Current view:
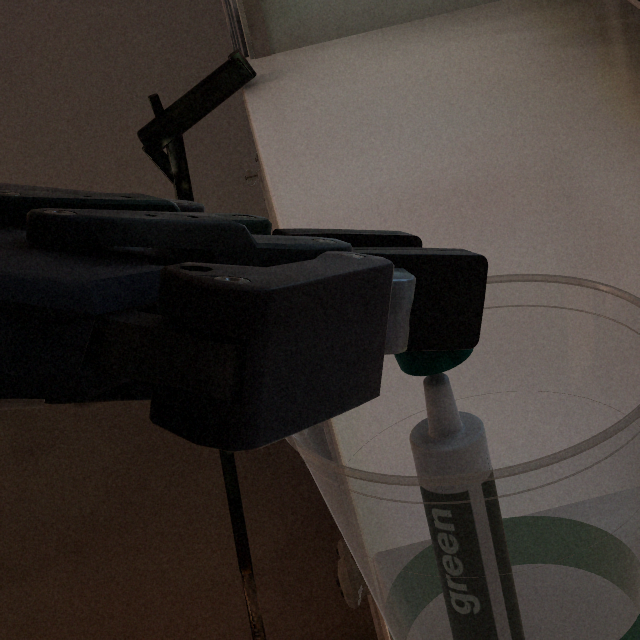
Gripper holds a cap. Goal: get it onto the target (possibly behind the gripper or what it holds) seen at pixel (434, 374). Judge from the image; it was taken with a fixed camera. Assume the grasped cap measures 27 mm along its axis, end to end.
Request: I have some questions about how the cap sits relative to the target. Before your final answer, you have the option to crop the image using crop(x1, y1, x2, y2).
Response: crop(350, 270, 490, 410)
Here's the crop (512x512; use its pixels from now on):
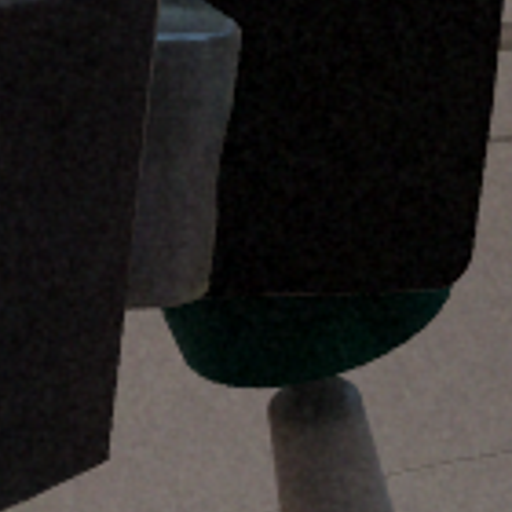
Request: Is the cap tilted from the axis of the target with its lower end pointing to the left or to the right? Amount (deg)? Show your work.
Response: Lower end at (319, 317)
10 mm back along its center line: (267, 188)
If it were straight, that would be at (291, 178)
The difference has a component of 25.6 px to the left
At about 16.06 px/mm, that's 25.6 / 16.06 = 1.6 mm
Its upper end leans asin(1.6 / 10) = 9° that way, so its lower end points to the right
Final answer: 9° right
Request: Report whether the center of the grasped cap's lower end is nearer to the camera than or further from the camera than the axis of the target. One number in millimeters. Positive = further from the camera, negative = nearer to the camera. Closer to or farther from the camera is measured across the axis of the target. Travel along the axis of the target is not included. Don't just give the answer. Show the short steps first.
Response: Lower end at (319, 317), target at (309, 380)
Gap along the axis ≈ 3.6 mm
Pushed straight on, it lands at (329, 366)
Its miss has a component of 10.5 px further from the camera
Scale that way ≈ 7.63 px/mm
Offset = 10.5 / 7.63 = 1.4 mm
Final answer: +1.4
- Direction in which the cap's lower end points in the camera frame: [0.36, 0.81, 0.46]
